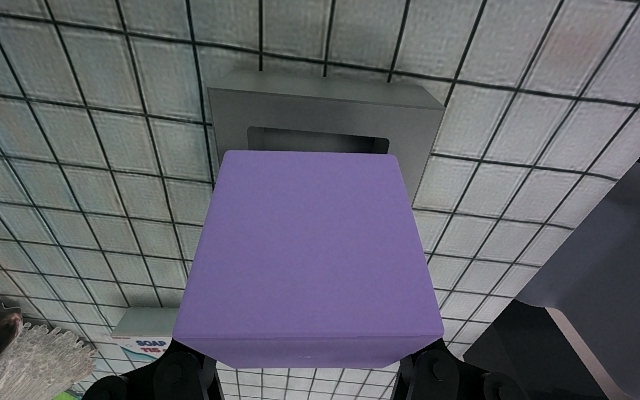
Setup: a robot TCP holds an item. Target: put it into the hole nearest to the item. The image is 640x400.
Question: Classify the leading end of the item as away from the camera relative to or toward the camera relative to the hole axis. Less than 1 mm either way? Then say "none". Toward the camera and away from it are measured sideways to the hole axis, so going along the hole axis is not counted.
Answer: toward

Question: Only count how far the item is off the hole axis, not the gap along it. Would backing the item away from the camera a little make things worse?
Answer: No

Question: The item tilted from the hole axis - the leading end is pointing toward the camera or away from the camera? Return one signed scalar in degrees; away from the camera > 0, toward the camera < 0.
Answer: -16.4

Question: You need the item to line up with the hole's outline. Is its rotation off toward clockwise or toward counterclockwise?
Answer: It's off toward counterclockwise.

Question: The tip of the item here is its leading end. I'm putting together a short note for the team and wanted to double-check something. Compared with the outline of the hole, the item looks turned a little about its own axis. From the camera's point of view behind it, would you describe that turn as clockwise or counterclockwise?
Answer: Counterclockwise

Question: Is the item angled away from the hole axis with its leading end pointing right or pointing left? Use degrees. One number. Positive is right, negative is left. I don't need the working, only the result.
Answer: -4.3

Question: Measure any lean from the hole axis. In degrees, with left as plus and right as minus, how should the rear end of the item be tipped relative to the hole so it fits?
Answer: +4.3°

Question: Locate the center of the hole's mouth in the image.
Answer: (314, 191)

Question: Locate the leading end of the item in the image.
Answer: (311, 202)

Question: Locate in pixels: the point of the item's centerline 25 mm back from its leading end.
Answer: (311, 247)

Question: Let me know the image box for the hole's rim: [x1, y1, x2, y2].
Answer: [246, 125, 391, 241]

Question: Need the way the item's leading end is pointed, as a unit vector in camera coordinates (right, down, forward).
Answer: [-0.01, -0.79, 0.61]

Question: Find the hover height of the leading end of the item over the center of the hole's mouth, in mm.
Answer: 18.2 mm

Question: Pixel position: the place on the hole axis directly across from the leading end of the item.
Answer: (312, 211)
